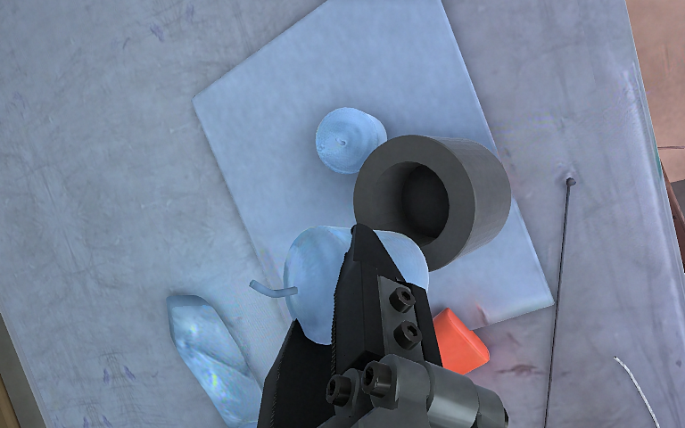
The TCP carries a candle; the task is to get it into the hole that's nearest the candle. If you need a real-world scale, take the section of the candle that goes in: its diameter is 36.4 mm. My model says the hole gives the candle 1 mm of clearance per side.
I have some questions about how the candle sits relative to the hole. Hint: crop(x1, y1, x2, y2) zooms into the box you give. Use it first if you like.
crop(200, 108, 520, 428)
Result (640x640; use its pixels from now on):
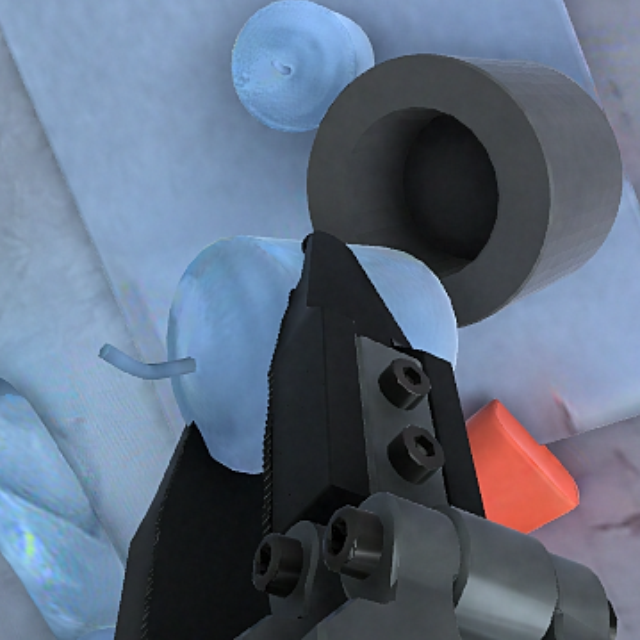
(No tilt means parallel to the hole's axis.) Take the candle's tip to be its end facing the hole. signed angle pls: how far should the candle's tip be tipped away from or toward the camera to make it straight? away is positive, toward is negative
+5°
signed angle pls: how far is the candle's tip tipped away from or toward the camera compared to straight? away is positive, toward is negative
-5°
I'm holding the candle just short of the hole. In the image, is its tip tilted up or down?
Down
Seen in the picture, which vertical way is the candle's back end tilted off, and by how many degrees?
Up, 10°
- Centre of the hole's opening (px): (416, 194)
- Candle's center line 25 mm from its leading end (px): (300, 344)
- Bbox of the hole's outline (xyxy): [343, 106, 499, 280]
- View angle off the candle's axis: 39°
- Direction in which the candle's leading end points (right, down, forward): [0.72, 0.02, 0.70]
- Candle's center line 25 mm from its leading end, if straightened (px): (315, 366)
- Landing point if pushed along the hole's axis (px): (446, 307)
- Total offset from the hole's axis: 26 mm
